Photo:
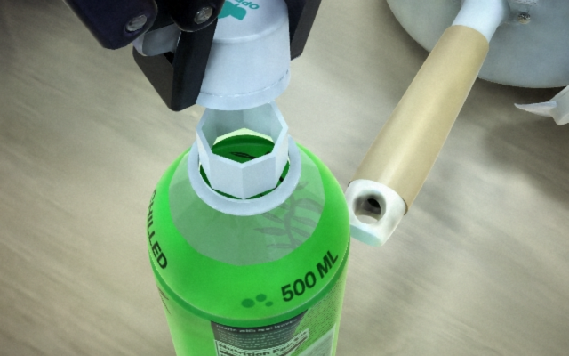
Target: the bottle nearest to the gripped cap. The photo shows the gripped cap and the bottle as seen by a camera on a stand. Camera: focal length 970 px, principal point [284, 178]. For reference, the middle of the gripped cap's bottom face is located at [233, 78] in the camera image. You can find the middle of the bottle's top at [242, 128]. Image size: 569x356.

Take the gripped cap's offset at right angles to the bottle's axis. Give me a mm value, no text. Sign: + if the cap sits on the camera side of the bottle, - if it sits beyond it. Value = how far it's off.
-9.5

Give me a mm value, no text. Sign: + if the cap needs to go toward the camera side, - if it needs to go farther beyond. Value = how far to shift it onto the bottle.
9.5

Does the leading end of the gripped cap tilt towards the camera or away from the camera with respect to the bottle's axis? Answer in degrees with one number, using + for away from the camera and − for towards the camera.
-21

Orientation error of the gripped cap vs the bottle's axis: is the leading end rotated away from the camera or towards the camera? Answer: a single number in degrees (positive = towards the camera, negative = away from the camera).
21

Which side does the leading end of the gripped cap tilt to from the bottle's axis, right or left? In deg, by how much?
0 deg
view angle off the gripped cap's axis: 56 deg
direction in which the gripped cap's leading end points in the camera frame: [0.03, 0.77, 0.64]
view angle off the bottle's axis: 33 deg
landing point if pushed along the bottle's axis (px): [235, 98]
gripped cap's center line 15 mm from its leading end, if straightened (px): [231, 43]
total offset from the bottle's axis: 9.6 mm
